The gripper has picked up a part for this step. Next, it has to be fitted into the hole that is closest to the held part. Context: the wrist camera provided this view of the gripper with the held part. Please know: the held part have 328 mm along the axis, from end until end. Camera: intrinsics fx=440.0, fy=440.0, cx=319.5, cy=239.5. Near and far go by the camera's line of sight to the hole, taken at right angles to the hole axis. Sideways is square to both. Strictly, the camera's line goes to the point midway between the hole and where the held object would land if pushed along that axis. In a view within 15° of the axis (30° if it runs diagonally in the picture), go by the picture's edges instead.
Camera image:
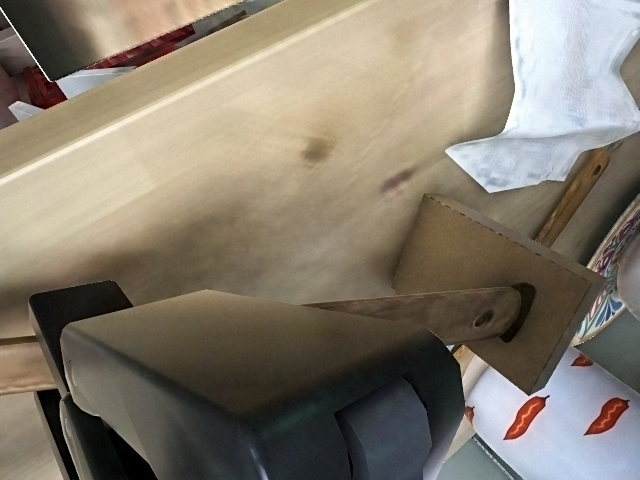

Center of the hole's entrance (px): [511, 310]
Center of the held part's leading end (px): [509, 310]
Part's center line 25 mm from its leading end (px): [470, 314]
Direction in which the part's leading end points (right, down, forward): [0.88, 0.01, 0.48]
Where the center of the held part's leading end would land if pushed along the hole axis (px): [512, 309]

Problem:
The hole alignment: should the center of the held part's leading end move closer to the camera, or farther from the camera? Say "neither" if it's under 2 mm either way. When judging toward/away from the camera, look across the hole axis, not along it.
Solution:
neither

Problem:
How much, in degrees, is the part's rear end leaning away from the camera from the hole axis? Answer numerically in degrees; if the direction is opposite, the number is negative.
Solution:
6

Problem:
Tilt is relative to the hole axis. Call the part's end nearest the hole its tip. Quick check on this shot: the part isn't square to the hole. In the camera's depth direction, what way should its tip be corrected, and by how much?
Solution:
Away from the camera, 6°
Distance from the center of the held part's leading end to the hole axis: 0.7 mm
